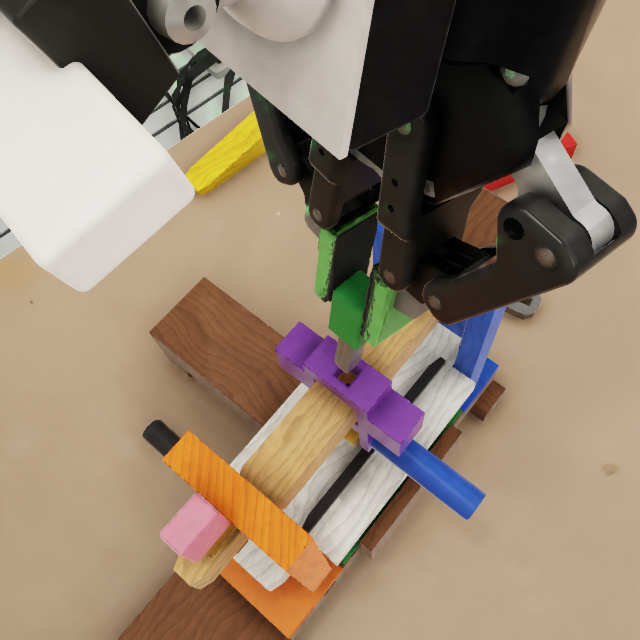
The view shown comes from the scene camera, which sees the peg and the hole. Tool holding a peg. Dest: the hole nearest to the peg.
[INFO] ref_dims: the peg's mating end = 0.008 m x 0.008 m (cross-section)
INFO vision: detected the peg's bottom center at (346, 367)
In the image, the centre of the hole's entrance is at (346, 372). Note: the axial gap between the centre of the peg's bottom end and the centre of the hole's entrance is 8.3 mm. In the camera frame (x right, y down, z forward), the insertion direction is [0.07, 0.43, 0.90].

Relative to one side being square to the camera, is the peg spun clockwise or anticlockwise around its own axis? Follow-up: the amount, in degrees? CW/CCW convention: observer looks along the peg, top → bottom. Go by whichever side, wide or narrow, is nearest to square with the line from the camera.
Clockwise, 32.8 degrees
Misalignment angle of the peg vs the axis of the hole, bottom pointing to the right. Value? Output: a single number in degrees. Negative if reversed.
-9.7
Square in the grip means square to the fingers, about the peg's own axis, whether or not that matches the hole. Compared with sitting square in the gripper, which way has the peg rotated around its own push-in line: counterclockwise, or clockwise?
It has rotated counterclockwise, by 5.5 degrees.
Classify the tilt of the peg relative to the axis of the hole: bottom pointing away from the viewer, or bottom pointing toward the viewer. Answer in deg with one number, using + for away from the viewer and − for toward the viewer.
-9.9
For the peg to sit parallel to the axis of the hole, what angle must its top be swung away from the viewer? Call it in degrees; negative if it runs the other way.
-9.9
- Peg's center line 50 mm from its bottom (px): (361, 294)
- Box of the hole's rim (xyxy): [331, 358, 361, 386]
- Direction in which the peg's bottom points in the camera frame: [-0.08, 0.59, 0.81]
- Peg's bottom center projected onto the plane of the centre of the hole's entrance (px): (346, 374)
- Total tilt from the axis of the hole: 13.8 degrees
